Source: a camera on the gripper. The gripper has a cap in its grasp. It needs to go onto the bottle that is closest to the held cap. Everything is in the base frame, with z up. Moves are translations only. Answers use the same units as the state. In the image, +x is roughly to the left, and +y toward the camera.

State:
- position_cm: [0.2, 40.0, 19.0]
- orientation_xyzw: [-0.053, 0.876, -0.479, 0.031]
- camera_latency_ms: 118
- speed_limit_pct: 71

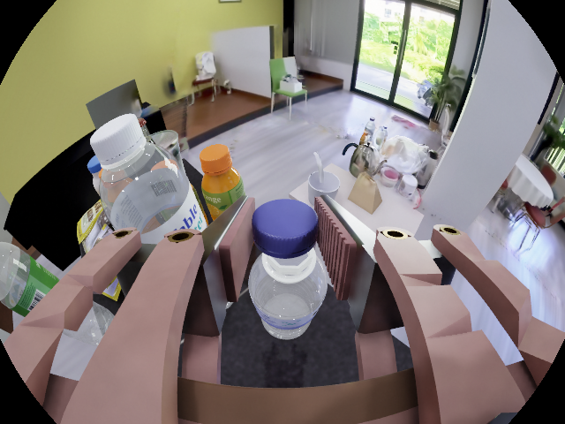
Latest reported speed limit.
71%
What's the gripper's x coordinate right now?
0.2 cm
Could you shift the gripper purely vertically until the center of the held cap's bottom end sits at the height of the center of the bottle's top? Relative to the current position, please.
[0.0, 0.0, -1.2]
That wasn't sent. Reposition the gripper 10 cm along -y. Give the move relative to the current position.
[0.0, -10.0, 0.0]
